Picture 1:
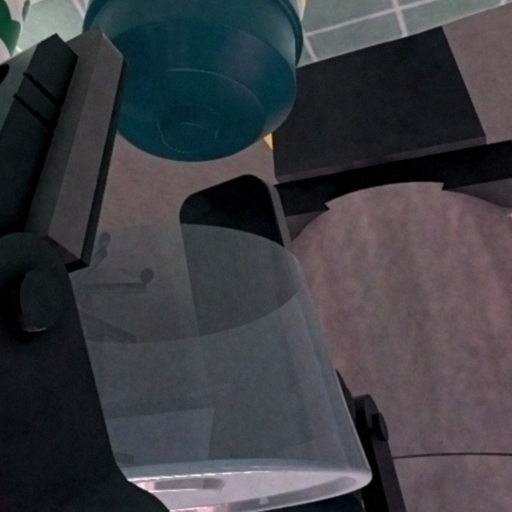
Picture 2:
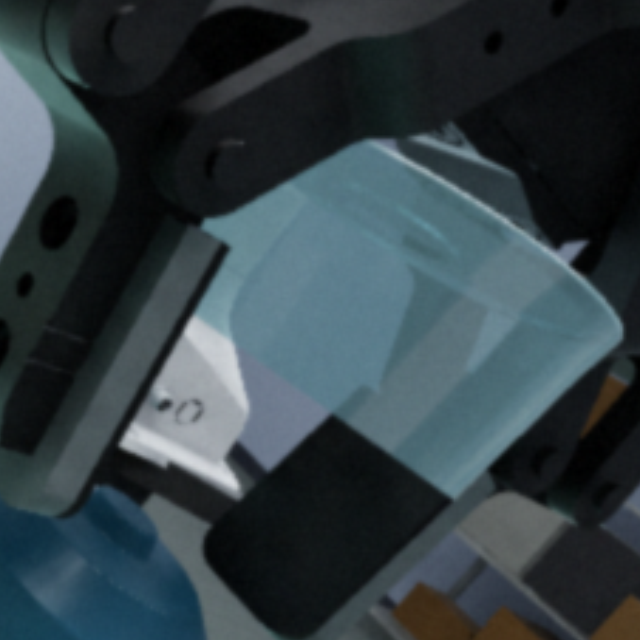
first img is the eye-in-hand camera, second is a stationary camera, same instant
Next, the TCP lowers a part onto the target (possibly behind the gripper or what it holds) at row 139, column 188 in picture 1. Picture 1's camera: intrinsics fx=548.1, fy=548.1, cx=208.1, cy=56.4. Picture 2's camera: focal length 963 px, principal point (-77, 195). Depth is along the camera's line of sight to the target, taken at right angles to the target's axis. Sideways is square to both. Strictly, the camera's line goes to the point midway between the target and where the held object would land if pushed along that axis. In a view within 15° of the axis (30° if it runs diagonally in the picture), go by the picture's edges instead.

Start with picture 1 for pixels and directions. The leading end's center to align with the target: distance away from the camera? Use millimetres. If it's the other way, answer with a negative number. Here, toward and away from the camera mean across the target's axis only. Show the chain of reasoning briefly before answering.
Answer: Picture 1: leading end at (154, 294), target at (188, 139)
Picture 2: leading end at (279, 376), target at (131, 510)
Let g be the gap along the axis, d the offset away from picture 1's camera, and s the offset to the right in picture 1
s ≈ -4.3 mm
In picture 1 it looks 24.5 mm out along the axis: 0.83 g + 0.56 d + 0.01 s = 24.5
In picture 2 it looks 3.7 mm across the axis (right is positive): 0.97 d - 0.25 s = 3.7
Solving: g = 27.7 mm, d = 2.7 mm
Answer: -2.7
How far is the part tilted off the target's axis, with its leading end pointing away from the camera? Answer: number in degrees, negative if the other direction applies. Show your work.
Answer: If it were straight, the part would be seen about 71° from end-on
It's seen about 70° from end-on
Its rear end leans 71 - 70 = 1° closer to the camera, so its leading end points farther from the camera
Answer: 1
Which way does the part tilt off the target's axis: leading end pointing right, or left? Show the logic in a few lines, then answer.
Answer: Leading end at (154, 294)
20 mm back along its center line: (156, 446)
If it were straight, that would be at (142, 447)
The difference has a component of 14.2 px right
At about 7.47 px/mm, that's 14.2 / 7.47 = 1.9 mm
Its rear end leans asin(1.9 / 20) = 5° that way, so its leading end points left
Answer: left
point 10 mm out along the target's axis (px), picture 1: (186, 186)
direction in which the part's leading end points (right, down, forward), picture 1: [-0.08, -0.72, 0.69]
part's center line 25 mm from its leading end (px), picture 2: (395, 221)
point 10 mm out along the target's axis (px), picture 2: (175, 456)
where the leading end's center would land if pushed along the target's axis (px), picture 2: (148, 535)
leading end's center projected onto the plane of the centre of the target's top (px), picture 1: (165, 146)
